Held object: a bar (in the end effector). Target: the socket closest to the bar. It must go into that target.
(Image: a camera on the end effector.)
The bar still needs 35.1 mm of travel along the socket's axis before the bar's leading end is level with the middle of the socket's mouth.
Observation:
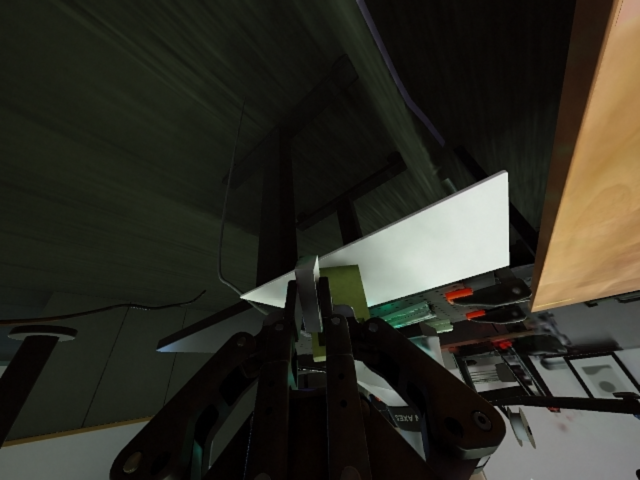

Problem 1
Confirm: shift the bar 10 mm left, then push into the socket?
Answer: Not yet. That move goes the wrong way. Tilt the bar's tail end 5° right and 28° down in the image, pivoting on its leading end. Roll it 12° counterclockwise, as seen from its tail end. Move the bar 10 mm right. Then push it straight in.
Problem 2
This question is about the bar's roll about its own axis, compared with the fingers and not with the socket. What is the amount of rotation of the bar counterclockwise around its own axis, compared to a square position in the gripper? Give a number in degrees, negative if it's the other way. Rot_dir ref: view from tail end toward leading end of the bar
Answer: -11
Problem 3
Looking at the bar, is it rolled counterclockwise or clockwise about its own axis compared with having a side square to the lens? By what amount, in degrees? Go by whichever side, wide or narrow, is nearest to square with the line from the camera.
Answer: Clockwise, 16°
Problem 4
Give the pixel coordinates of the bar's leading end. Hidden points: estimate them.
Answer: [315, 323]
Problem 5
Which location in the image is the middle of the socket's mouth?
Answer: [326, 333]
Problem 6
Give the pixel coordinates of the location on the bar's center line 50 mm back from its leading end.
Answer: [307, 272]
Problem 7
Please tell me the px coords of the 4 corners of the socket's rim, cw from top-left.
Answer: [316, 322], [334, 320], [337, 344], [319, 346]
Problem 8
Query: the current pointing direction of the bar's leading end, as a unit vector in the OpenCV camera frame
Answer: [0.10, 0.88, 0.46]
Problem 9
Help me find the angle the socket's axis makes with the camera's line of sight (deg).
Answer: 10°
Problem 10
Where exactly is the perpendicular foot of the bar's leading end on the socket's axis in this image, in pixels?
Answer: [328, 324]
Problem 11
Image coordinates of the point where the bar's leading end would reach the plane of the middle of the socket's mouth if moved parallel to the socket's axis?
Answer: [316, 332]
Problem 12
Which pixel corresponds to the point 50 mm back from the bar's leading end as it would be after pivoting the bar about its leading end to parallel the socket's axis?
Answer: [313, 304]
